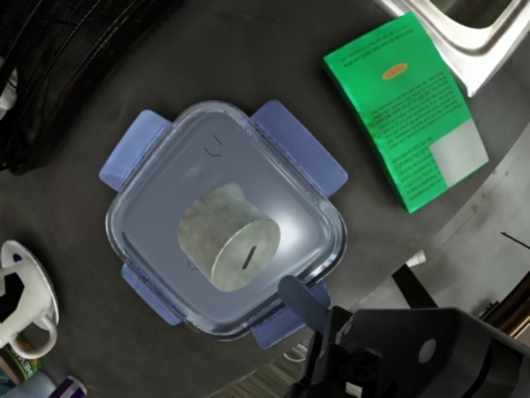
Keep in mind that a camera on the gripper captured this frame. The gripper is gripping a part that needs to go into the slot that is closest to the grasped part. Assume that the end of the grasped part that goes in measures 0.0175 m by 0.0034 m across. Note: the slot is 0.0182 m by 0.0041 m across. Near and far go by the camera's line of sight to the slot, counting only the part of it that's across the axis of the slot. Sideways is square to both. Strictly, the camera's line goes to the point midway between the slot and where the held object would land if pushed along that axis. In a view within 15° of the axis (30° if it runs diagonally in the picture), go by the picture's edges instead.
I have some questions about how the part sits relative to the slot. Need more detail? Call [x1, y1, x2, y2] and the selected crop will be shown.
[190, 220, 330, 360]
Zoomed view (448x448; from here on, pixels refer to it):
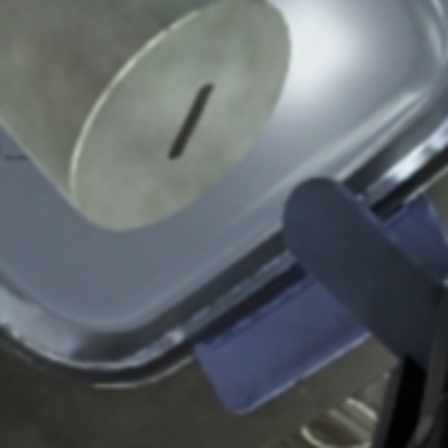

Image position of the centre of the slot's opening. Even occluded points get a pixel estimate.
(190, 122)

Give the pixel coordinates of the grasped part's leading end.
(291, 195)

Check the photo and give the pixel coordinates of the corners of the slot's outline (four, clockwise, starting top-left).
(202, 84), (215, 83), (179, 157), (166, 159)

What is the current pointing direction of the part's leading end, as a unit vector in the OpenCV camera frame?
[-0.61, -0.45, 0.65]

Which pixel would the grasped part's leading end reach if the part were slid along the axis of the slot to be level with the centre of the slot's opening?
(202, 118)

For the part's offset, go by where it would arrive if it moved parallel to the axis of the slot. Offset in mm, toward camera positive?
-2.5 mm

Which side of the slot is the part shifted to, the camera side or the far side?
The far side, 2.5 mm.
